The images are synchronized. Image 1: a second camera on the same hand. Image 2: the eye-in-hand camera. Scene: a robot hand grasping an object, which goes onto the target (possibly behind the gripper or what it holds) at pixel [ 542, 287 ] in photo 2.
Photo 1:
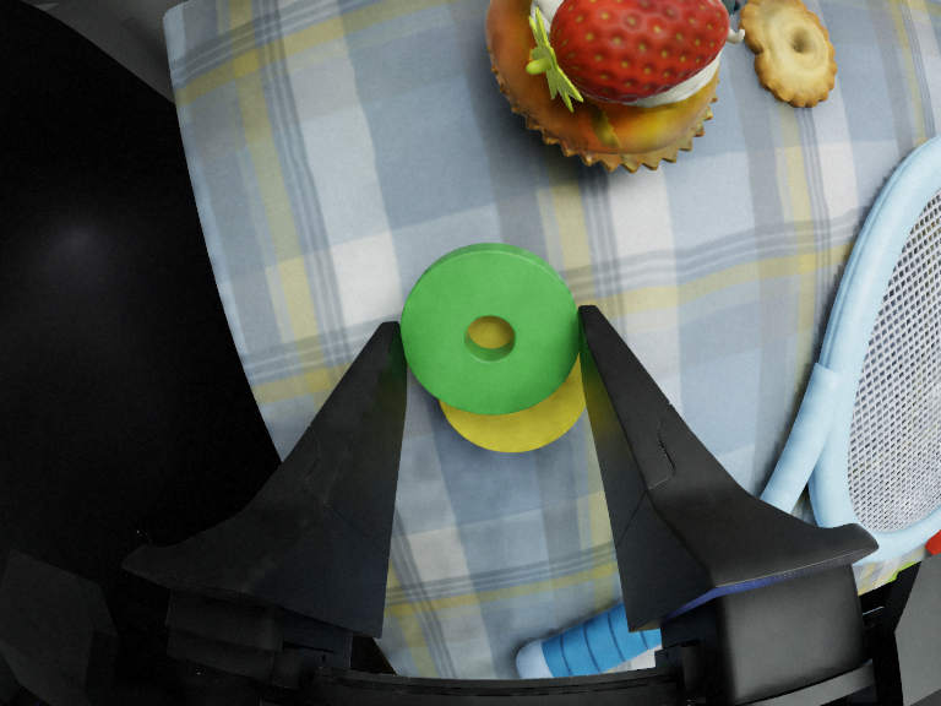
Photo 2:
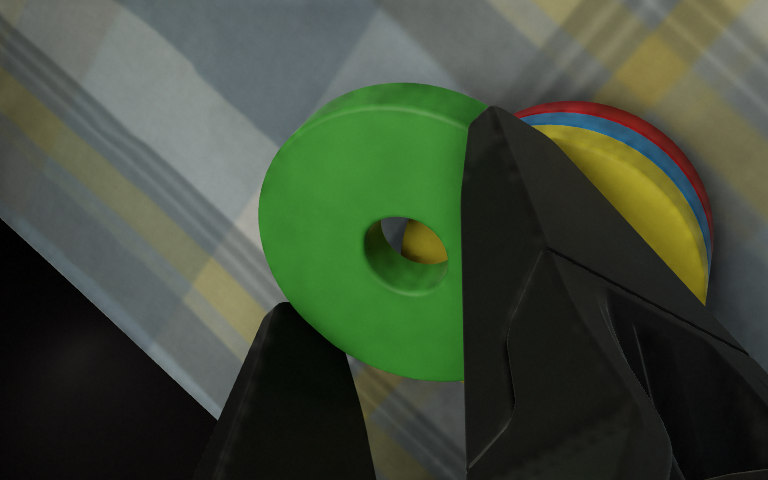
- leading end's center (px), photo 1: [491, 326]
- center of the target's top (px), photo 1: [515, 383]
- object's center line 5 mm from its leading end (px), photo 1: [490, 334]
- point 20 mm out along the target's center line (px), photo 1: [524, 414]
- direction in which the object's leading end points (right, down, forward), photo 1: [0.08, -0.45, 0.89]
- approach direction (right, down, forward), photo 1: [-0.02, -0.30, 0.95]
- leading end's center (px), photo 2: [421, 227]
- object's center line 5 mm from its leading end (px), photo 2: [410, 245]
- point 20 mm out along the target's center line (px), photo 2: [506, 351]
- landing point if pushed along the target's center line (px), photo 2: [432, 216]
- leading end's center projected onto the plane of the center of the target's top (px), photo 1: [490, 322]
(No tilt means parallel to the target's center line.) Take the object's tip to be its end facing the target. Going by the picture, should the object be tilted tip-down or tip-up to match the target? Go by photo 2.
tip-down
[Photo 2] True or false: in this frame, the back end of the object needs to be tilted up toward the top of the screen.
True
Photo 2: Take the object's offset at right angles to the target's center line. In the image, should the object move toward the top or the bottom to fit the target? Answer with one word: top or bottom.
bottom
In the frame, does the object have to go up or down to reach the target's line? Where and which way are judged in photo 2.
It has to go down in the frame.
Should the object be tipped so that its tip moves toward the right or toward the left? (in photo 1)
Its tip should move toward the left.
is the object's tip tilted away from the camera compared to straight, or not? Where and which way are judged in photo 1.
no
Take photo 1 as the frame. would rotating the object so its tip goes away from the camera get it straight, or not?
yes
